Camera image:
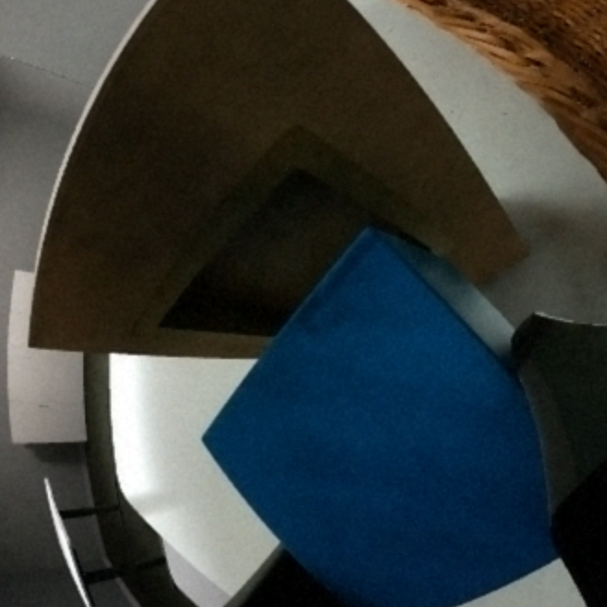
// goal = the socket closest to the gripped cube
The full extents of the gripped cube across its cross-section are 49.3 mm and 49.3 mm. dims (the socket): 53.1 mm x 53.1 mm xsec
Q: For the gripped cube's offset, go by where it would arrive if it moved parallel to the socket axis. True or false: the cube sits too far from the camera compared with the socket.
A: False
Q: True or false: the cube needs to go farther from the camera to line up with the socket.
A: True
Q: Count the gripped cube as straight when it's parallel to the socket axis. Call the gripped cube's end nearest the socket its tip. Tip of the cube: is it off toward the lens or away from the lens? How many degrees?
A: Toward the lens, 3.2°
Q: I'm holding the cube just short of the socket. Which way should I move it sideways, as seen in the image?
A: Left.
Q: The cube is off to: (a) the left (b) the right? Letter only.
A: b
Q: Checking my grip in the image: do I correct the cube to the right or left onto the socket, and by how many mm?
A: Left, 4.1 mm
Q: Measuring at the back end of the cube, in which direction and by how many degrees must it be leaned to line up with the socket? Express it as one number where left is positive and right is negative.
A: +19.4°
